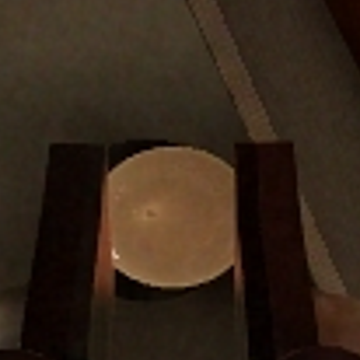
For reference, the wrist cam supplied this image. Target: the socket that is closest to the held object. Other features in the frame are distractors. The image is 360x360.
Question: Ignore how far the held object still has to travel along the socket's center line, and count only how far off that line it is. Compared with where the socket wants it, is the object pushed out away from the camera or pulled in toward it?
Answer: Pulled in
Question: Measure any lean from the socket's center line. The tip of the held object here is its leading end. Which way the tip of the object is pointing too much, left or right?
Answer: It points too much to the left.
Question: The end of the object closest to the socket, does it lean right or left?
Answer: It leans left.
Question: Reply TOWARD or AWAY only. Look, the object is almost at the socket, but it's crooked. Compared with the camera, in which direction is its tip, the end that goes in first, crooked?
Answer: TOWARD
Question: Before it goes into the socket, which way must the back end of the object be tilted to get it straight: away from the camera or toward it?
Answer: The back end must be tilted 20° toward the camera.
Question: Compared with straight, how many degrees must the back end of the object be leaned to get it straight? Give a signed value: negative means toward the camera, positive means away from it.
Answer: -20°
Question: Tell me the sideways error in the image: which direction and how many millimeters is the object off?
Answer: Right, 2.4 mm
